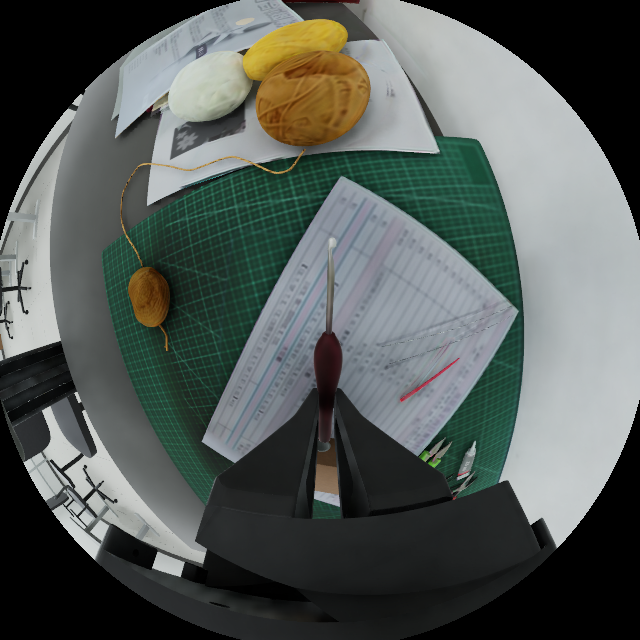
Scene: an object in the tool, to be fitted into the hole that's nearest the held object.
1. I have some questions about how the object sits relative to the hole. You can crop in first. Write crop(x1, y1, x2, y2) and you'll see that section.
crop(270, 390, 370, 490)
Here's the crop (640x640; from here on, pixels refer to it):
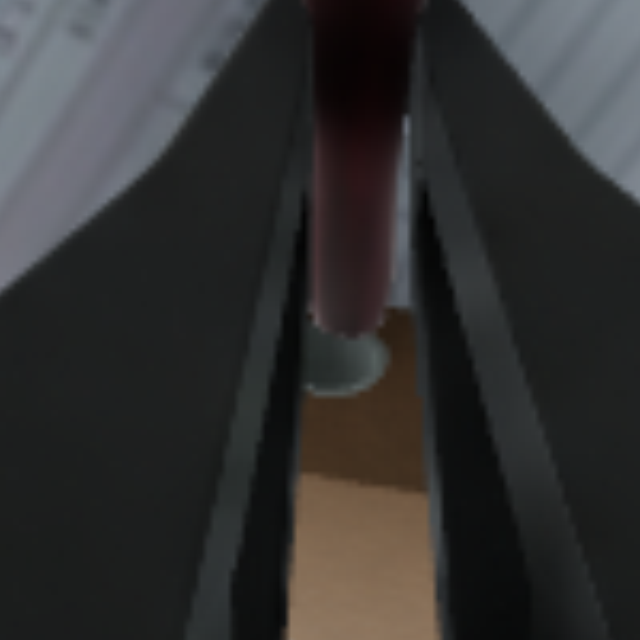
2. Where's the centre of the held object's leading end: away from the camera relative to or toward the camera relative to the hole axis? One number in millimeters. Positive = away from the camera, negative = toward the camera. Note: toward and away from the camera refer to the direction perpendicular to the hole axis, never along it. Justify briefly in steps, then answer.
Leading end at (347, 321), hole at (329, 357)
Gap along the axis ≈ 4.3 mm
Pushed straight in, it lands at (347, 341)
Its miss has a component of 15.7 px away from the camera
Scale that way ≈ 7.23 px/mm
Offset = 15.7 / 7.23 = 2.2 mm
Answer: +2.2
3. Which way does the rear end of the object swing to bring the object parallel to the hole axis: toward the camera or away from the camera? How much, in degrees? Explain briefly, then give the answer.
If it were straight, the object would be seen about 34° from end-on
It's seen about 22° from end-on
Its rear end leans 34 - 22 = 12° toward the camera, so its leading end points away from the camera
Answer: away, 12°
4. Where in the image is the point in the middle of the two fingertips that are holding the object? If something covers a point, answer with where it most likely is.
(360, 44)
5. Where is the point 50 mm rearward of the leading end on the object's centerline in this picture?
(359, 95)
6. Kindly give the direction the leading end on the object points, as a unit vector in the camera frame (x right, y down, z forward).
[0.00, 0.79, 0.61]
